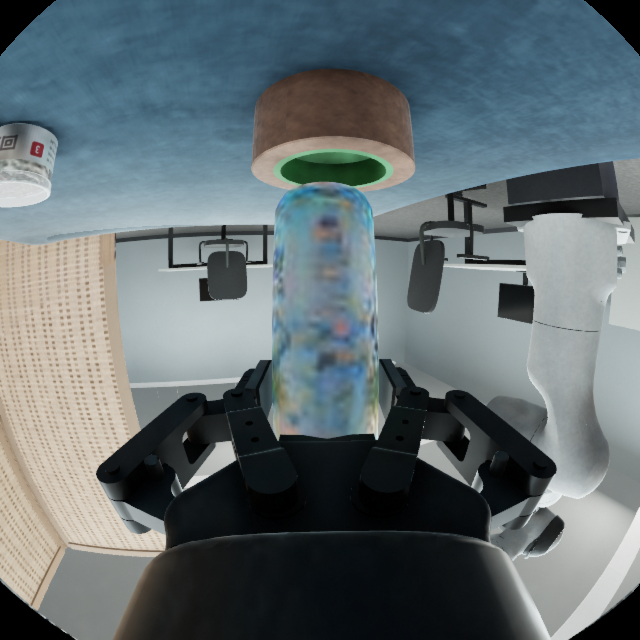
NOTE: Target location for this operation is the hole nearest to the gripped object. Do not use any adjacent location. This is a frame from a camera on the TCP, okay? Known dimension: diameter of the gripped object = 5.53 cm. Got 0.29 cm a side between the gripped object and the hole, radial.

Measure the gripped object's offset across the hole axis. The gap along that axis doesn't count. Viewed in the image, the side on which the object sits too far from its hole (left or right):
Left
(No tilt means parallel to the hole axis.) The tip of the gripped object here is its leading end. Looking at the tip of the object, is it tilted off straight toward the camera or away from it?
Away
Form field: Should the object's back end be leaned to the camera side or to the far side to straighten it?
The back end should be leaned 15° to the far side.
